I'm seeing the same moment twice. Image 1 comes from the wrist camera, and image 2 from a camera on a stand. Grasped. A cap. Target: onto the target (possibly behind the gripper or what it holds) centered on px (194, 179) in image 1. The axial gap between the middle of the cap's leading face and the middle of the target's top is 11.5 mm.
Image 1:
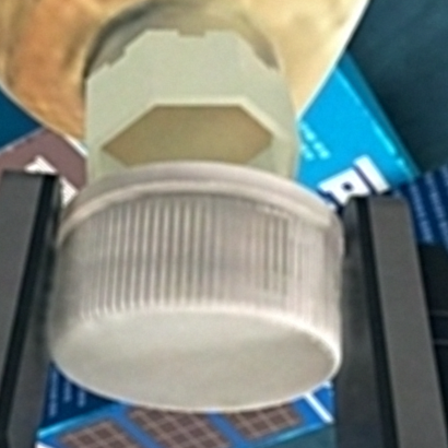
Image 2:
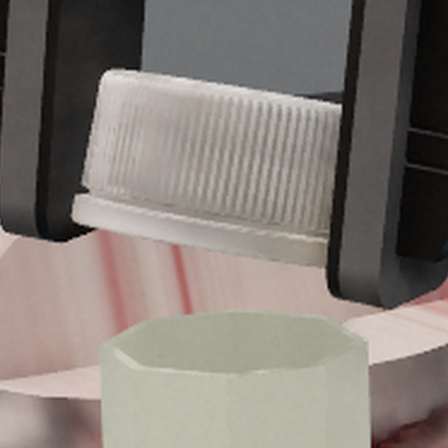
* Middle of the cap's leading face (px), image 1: (200, 237)
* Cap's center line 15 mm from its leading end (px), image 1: (195, 345)
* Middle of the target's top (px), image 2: (231, 341)
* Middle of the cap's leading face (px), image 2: (227, 246)
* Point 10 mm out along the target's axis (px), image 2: (228, 258)
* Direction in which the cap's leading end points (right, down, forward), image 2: [-0.16, 0.98, 0.09]
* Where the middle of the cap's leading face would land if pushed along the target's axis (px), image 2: (230, 342)
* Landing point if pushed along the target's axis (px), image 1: (194, 177)
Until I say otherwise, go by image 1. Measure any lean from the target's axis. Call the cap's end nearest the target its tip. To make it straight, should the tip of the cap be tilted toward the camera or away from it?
The tip should be tilted 14° away from the camera.
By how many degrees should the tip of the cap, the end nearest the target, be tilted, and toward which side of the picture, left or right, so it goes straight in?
7° to the left
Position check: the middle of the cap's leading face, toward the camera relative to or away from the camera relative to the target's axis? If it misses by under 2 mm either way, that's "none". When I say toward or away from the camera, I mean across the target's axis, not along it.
none
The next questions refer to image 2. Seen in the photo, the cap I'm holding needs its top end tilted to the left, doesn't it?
Yes
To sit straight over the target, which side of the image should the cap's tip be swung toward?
Right
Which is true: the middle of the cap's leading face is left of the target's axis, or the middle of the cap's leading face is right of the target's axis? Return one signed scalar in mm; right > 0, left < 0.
0
